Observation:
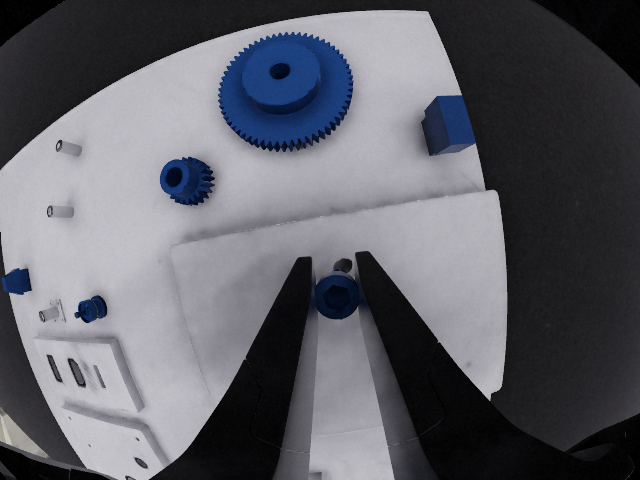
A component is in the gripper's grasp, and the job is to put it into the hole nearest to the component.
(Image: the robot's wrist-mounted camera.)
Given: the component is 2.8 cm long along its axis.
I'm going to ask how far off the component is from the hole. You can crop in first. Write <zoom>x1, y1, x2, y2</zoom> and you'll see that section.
<zoom>270, 240, 370, 340</zoom>
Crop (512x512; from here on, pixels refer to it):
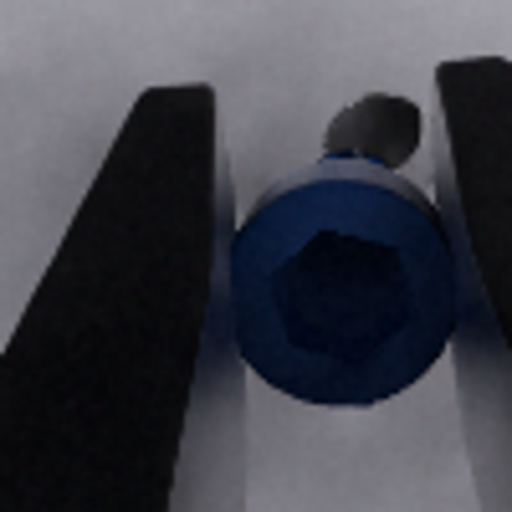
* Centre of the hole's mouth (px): [381, 151]
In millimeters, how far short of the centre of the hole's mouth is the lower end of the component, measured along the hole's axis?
Unclear from nearly end-on: about 1 to 13 mm. A side view would settle it.
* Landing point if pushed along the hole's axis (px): [346, 185]
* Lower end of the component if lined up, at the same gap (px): [388, 167]
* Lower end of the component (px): [350, 204]
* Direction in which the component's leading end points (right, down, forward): [0.09, -0.03, 1.00]
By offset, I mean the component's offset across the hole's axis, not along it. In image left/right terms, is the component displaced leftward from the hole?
Yes
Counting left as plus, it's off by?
2.7 mm
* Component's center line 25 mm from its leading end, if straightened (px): [369, 295]
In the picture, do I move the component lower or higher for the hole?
Move it higher in the picture.
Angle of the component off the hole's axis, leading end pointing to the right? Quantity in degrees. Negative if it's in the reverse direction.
3.5
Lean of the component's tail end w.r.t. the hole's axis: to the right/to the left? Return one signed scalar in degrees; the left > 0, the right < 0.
3.5
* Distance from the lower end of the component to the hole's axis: 3.8 mm
